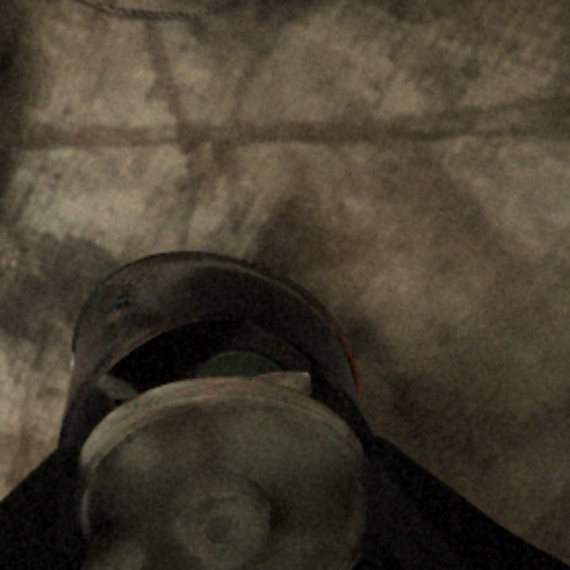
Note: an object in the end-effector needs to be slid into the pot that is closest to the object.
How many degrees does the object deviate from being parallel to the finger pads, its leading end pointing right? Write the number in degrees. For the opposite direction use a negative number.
-1
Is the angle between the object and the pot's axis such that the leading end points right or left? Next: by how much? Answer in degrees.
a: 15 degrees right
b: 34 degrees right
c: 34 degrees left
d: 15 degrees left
d
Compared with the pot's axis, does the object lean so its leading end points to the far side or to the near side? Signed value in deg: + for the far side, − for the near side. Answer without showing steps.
-1
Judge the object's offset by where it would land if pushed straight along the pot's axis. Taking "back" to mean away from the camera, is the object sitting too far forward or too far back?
too far forward
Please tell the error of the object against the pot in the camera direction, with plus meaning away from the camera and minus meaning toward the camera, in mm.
-24.5 mm
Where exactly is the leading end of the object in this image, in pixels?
(220, 494)
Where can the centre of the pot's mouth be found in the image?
(222, 481)
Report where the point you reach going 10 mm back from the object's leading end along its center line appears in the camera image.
(225, 543)
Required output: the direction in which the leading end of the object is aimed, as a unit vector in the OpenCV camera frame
[-0.03, -0.41, 0.91]
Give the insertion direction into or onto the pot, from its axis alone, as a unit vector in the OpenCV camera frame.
[0.21, -0.34, 0.92]
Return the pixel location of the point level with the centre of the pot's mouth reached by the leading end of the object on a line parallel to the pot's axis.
(255, 381)
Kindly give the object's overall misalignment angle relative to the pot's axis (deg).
15 degrees
